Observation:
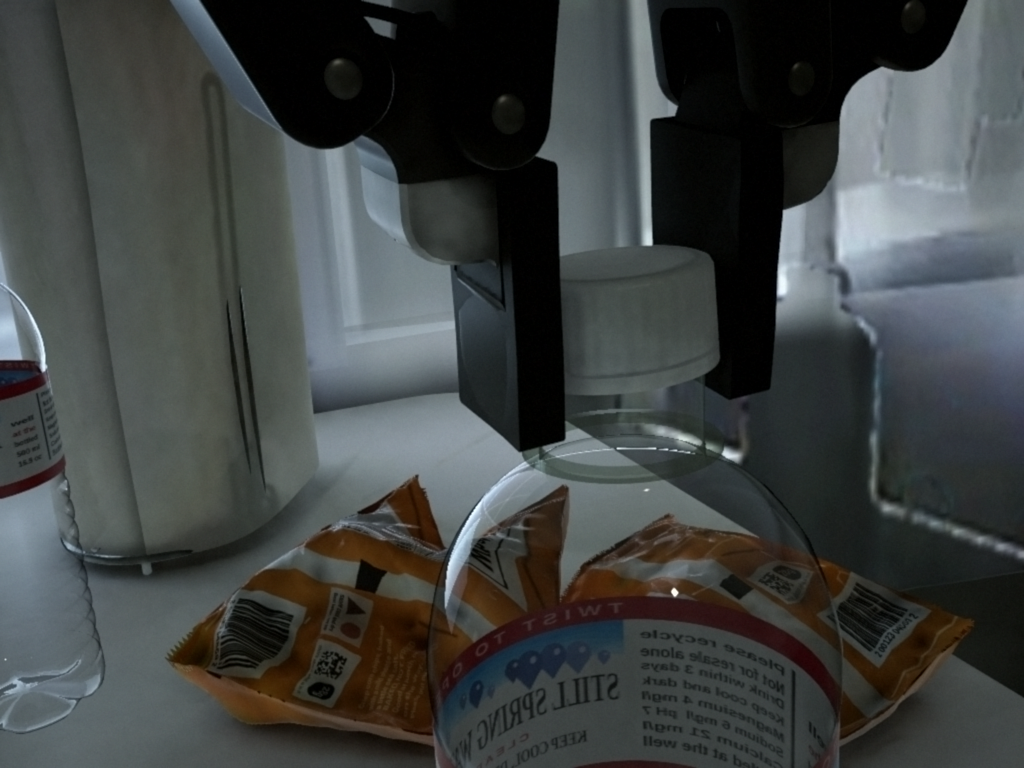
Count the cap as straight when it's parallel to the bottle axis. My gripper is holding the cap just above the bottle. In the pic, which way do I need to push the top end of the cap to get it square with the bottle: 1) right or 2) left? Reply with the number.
1
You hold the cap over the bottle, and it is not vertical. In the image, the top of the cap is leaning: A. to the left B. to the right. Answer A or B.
A
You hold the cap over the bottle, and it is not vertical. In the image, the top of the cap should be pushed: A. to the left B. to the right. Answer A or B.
B
